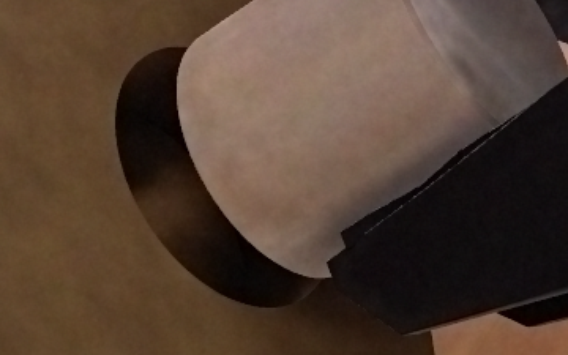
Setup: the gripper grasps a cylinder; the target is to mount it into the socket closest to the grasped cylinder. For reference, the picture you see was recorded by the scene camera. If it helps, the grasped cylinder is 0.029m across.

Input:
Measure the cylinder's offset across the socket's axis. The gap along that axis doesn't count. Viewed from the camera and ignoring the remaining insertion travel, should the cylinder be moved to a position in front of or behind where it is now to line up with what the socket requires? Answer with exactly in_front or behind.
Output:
in_front
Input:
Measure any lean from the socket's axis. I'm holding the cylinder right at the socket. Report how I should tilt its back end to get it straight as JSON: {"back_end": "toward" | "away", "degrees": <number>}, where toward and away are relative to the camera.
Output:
{"back_end": "toward", "degrees": 7}
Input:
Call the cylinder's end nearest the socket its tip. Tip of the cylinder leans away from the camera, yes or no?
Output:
No
